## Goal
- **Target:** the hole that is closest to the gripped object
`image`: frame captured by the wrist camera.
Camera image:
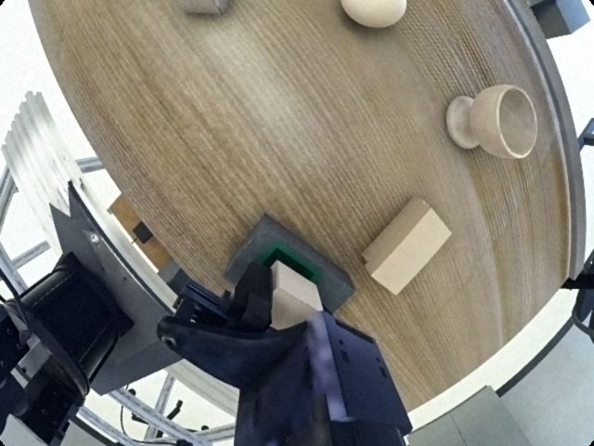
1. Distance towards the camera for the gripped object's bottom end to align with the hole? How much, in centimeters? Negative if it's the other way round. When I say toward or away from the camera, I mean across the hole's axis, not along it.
0.16

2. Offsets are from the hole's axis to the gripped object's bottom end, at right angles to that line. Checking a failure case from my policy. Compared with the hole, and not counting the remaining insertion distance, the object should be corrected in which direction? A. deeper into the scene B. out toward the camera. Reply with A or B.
B

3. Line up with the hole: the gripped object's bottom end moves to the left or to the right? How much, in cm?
0.05 cm left

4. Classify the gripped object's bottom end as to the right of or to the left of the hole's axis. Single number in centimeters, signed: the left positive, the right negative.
-0.05
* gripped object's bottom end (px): (282, 290)
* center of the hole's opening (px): (281, 277)
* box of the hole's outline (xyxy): [248, 246, 315, 305]
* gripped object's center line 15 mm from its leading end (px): (283, 304)
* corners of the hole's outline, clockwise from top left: (276, 246), (315, 274), (286, 305), (248, 280)
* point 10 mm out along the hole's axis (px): (281, 286)
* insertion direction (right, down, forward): [-0.07, -0.30, 0.95]
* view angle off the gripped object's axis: 32°
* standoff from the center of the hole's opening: 1.21 cm
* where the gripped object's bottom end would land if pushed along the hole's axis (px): (282, 279)
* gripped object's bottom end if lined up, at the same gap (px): (281, 287)
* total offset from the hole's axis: 0.17 cm
